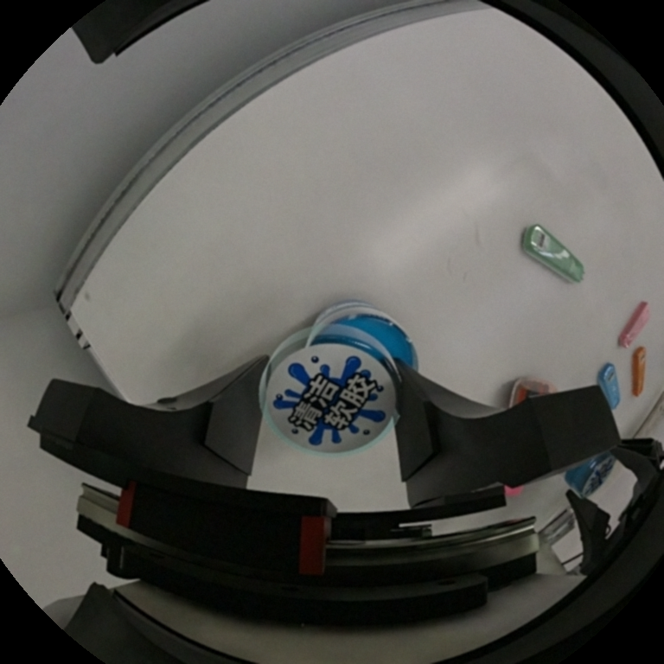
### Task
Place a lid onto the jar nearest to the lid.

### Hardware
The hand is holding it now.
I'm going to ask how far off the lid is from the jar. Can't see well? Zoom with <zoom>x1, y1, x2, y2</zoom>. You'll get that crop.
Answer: <zoom>190, 210, 500, 520</zoom>
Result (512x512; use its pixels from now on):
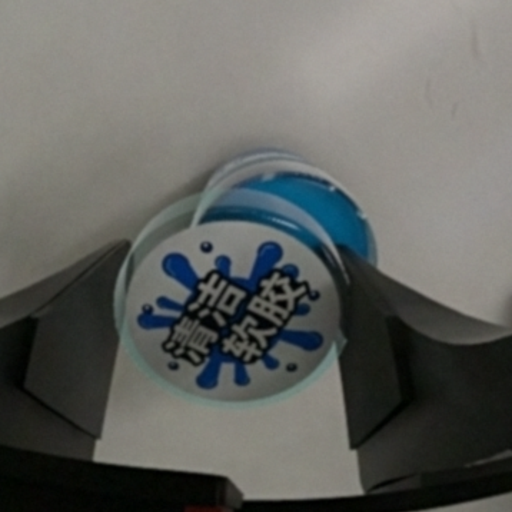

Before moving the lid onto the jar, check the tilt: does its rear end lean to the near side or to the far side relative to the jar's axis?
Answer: far side

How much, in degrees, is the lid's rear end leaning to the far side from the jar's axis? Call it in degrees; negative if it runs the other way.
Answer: 5

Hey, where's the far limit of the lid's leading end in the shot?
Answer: (249, 378)

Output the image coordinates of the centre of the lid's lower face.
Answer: (233, 294)

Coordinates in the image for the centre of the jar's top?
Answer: (284, 270)

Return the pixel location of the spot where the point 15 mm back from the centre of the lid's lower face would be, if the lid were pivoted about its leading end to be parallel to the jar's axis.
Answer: (233, 317)

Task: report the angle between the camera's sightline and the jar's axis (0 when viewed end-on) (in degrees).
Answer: 22°

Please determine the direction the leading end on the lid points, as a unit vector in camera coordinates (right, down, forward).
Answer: [0.02, -0.30, 0.95]

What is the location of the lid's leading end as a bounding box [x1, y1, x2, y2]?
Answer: [126, 187, 342, 379]

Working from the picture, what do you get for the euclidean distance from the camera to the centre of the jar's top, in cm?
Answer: 14.8 cm

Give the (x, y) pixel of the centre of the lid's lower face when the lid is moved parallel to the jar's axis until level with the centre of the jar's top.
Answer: (233, 279)
